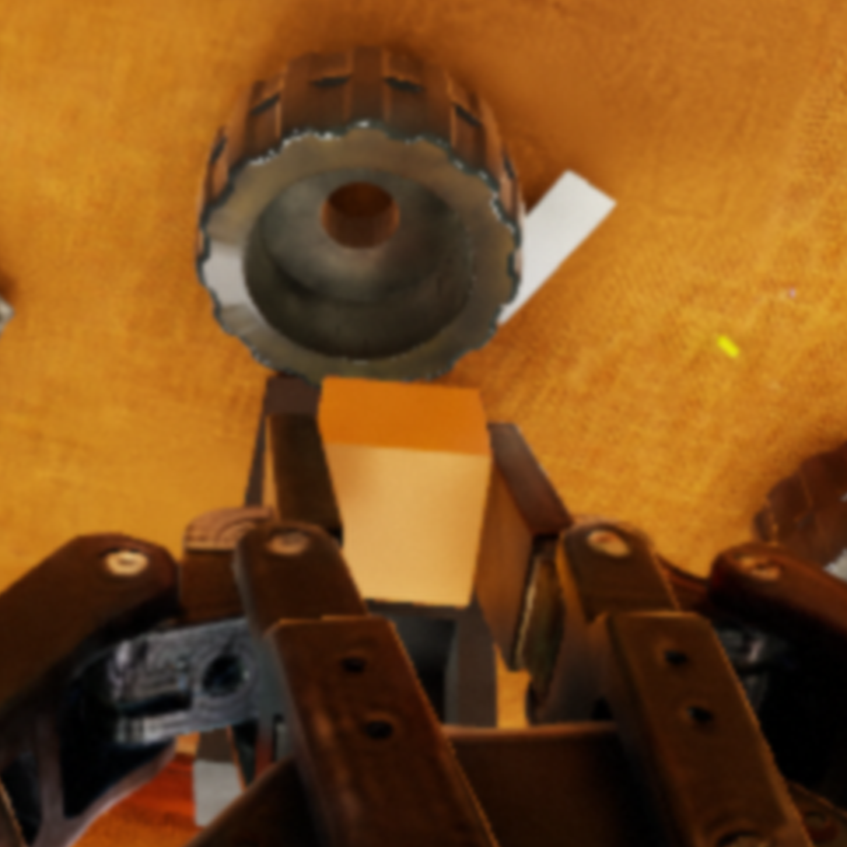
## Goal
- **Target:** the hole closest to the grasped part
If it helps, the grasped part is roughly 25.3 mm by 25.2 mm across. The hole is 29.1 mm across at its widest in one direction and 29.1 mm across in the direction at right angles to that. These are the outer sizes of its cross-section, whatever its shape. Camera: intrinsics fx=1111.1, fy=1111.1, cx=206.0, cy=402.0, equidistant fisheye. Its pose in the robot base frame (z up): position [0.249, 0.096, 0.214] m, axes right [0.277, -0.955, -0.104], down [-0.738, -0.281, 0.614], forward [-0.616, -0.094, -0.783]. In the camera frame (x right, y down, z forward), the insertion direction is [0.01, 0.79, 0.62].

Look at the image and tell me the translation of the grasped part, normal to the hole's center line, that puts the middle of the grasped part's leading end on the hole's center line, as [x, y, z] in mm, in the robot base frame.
[0.0, -0.1, 6.0]
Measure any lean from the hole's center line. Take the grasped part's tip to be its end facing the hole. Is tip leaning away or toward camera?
toward
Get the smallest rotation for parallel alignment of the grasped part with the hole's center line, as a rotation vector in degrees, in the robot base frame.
[4, -15, 1]
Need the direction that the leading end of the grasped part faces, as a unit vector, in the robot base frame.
[-0.93, -0.27, 0.26]
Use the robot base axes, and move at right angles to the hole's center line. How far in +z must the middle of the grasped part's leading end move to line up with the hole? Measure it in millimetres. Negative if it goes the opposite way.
6
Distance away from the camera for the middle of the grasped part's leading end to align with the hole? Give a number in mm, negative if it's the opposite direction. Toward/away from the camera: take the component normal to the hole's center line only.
-6
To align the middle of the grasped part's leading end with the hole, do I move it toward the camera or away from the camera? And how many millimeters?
toward, 6 mm
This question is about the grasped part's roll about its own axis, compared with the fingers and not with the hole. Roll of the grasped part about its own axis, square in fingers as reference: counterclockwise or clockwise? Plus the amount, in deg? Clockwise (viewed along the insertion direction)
clockwise, 9 degrees
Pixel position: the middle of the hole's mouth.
(373, 676)
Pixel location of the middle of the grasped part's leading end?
(386, 558)
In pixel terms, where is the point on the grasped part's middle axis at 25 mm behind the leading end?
(403, 414)
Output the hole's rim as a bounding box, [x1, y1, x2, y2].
[279, 606, 457, 753]
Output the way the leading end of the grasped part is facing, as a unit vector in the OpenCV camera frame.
[-0.03, 0.92, 0.39]
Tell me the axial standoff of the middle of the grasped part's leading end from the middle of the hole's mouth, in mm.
23 mm
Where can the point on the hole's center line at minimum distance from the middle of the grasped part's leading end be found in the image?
(387, 586)
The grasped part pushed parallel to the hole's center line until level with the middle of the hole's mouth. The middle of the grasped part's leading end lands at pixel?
(373, 650)
